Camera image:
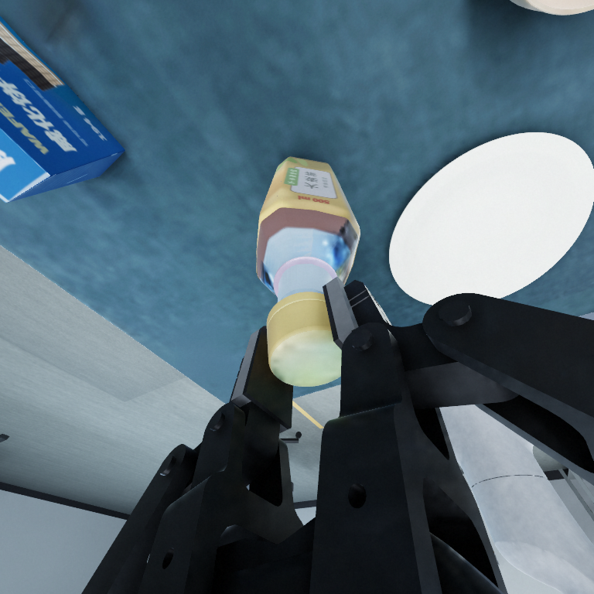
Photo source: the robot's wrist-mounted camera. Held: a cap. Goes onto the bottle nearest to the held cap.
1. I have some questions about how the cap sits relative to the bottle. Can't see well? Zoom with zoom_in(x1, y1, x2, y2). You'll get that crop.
zoom_in(210, 260, 360, 410)
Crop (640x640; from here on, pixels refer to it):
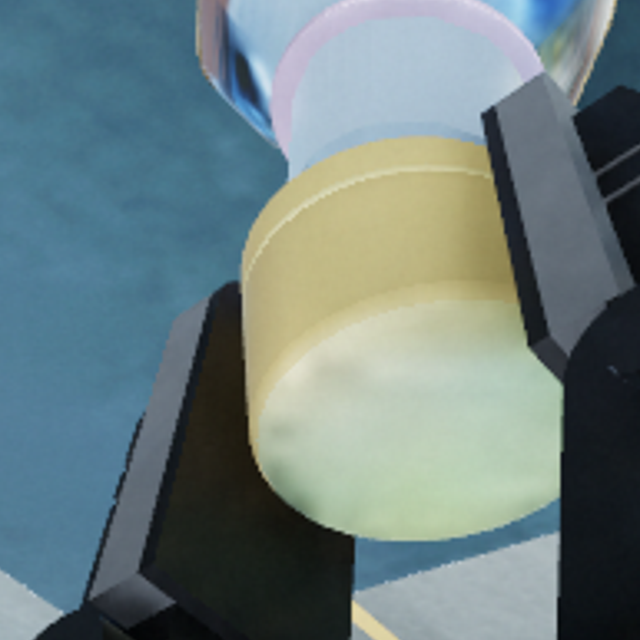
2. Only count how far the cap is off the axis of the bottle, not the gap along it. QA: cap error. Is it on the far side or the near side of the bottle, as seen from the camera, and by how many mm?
Near side, 2.6 mm
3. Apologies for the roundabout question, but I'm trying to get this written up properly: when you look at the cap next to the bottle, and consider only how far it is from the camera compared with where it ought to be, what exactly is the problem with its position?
It's too close to the camera
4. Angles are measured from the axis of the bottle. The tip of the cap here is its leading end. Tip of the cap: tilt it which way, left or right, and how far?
7.8° to the right
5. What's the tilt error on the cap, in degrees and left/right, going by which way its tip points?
7.8° left
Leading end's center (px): (405, 266)
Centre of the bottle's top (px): (411, 220)
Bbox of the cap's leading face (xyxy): [241, 133, 565, 378]
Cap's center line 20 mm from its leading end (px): (436, 427)
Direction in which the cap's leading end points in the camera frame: [-0.10, -0.59, 0.80]
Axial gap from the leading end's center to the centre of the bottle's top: 9.9 mm
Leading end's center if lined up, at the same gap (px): (410, 285)
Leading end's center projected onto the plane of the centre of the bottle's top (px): (405, 201)
